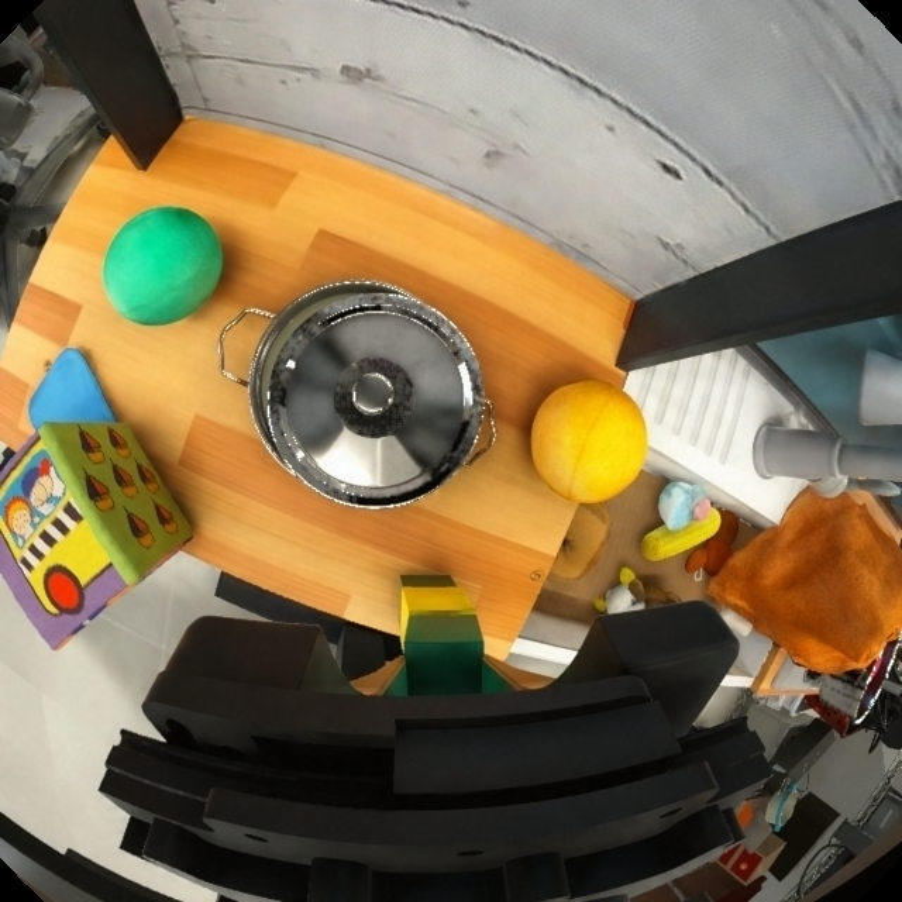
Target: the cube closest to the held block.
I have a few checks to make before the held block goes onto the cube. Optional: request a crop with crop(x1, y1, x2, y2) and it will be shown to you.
crop(360, 550, 510, 700)
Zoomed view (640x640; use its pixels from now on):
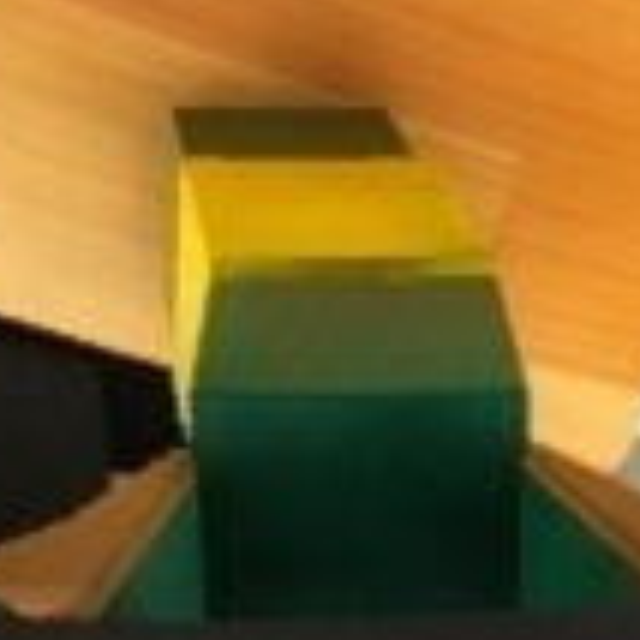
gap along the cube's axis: 4.3 mm
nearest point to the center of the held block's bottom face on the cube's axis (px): (353, 404)
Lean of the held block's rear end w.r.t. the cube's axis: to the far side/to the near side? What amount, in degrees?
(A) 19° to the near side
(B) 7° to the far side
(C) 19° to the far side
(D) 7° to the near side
D
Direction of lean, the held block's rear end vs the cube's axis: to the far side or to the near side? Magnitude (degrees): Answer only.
near side, 7°
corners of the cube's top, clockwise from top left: (207, 259), (498, 254), (473, 495), (198, 506)
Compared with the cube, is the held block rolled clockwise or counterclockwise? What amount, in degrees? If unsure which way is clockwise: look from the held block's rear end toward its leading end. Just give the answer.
counterclockwise, 3°
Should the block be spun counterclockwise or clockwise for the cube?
Clockwise
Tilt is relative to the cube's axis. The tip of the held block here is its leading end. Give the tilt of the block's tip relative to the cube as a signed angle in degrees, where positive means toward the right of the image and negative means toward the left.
+7°
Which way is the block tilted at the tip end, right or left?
Right
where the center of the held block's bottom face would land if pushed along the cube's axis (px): (346, 383)
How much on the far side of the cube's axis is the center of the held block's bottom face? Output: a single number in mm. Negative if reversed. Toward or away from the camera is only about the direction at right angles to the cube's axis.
-0.1
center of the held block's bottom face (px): (354, 403)
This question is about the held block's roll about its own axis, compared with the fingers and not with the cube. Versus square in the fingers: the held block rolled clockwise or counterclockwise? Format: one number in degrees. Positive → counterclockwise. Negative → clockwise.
-1
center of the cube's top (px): (346, 385)
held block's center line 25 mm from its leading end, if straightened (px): (405, 535)
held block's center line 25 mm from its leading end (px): (359, 518)
